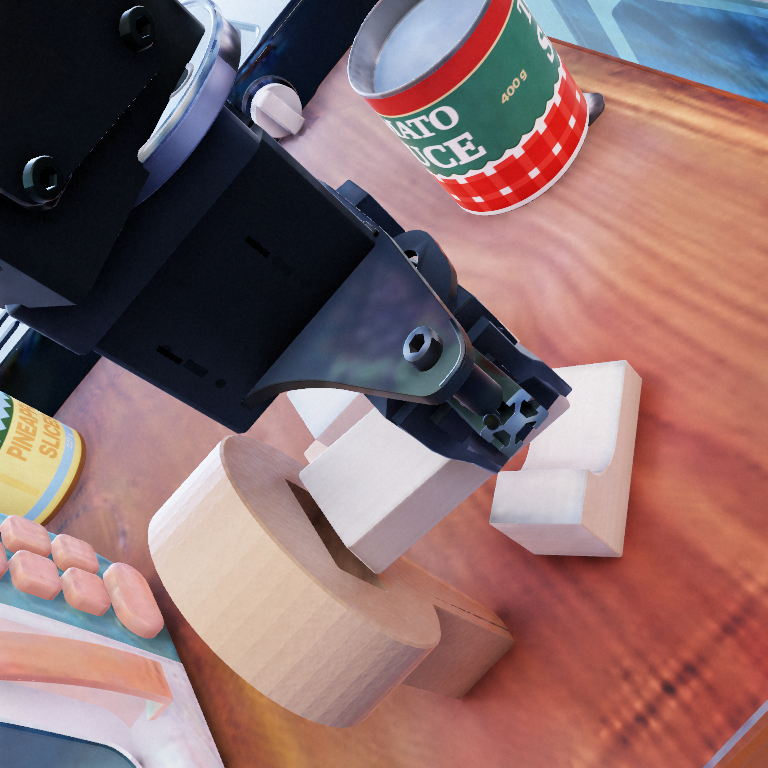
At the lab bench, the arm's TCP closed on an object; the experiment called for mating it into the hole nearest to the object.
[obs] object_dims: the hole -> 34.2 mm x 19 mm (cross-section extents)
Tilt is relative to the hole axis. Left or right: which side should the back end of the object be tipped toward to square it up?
Left
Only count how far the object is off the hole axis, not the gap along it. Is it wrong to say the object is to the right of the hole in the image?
Yes
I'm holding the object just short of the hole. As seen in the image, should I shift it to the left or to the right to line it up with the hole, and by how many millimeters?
To the right, 1.4 mm
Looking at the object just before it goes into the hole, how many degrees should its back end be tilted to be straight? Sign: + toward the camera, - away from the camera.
+8.6°
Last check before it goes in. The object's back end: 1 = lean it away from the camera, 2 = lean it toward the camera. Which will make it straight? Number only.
2
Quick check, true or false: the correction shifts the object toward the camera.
False
